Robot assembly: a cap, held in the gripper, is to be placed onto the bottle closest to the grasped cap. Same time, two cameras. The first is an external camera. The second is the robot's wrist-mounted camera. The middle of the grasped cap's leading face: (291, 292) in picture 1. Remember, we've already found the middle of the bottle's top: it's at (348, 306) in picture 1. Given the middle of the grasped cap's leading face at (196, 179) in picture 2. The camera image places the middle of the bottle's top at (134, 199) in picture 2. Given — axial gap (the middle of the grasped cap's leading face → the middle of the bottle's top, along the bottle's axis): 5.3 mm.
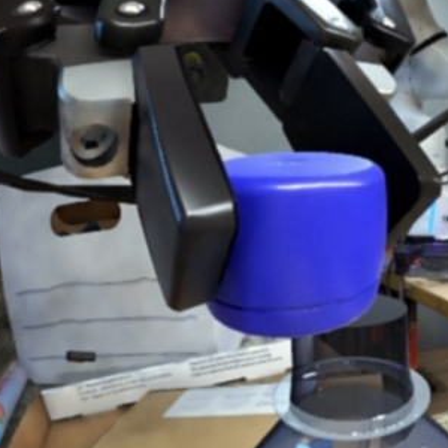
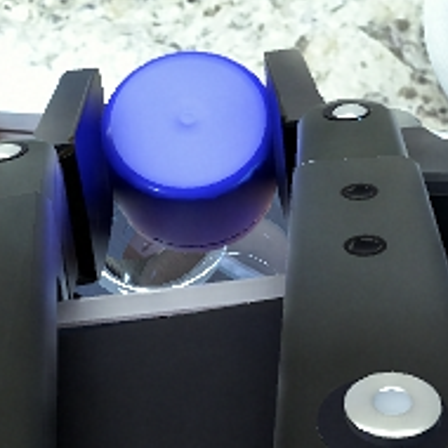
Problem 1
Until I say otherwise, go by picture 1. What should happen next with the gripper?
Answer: Swing the cap's back end 12° away from the viewer, pivoting on its bottom. Shift the cap 10 mm to the right and 8 mm away from the viewer. Then push it straight on.
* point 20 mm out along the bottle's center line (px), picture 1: (348, 201)
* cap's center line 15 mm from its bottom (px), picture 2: (191, 138)
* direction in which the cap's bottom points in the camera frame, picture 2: [0.03, 0.57, 0.82]
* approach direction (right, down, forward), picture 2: [0.12, 0.39, 0.91]
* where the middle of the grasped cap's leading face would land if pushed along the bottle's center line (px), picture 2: (200, 187)
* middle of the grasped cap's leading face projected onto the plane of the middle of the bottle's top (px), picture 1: (293, 322)
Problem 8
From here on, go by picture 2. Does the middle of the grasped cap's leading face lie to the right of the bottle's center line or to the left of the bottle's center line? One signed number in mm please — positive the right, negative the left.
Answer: 13
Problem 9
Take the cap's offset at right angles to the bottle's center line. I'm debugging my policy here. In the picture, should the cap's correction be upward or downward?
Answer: Downward
